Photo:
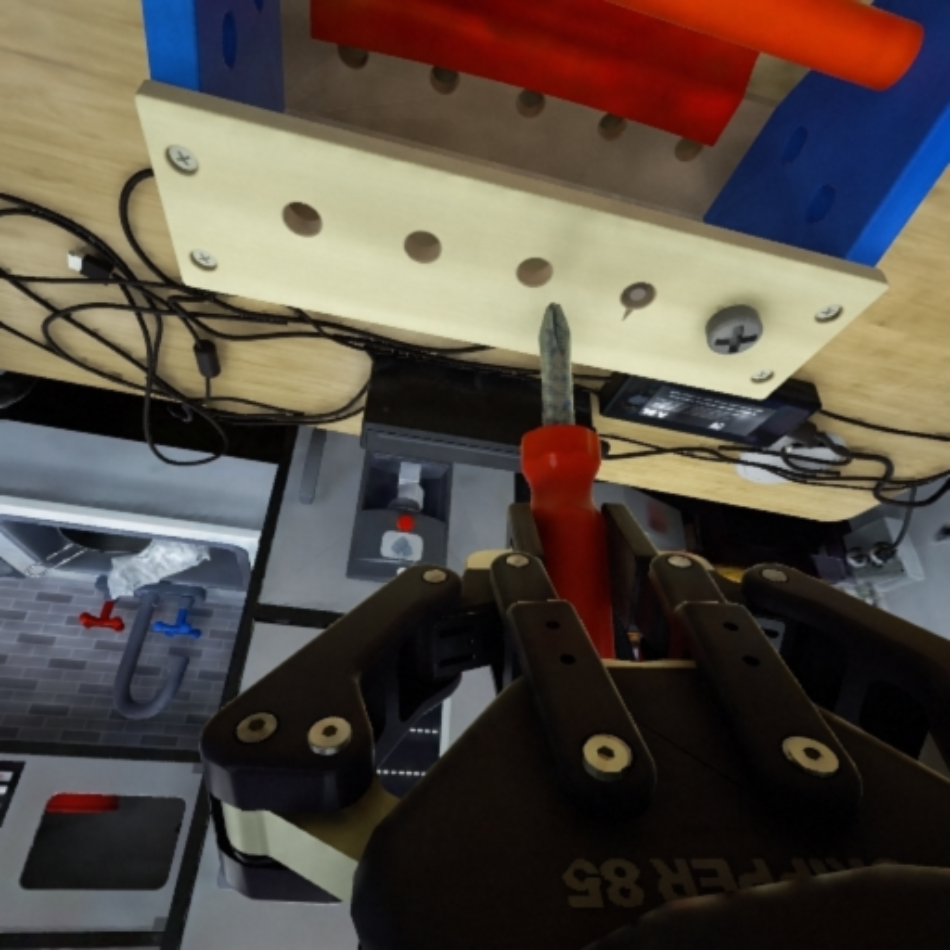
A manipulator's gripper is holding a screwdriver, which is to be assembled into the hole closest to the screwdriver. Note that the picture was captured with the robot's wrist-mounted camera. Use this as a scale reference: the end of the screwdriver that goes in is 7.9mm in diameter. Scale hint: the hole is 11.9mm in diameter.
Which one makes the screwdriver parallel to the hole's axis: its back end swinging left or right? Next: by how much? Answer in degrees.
0.1 degrees left
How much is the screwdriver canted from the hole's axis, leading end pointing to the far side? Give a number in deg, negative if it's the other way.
-9.3
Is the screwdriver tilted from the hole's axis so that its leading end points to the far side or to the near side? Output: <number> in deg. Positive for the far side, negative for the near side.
-9.3
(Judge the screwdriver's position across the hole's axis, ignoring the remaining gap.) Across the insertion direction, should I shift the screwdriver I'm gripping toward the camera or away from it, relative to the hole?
I should shift it toward the camera.
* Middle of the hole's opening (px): (534, 272)
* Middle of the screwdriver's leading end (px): (553, 305)
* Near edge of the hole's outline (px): (533, 258)
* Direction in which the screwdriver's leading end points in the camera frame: [0.02, -0.93, 0.36]
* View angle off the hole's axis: 40.2 degrees
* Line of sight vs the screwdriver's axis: 52.6 degrees
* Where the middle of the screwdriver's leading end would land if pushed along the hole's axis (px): (552, 282)
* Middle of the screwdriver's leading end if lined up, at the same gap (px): (535, 296)
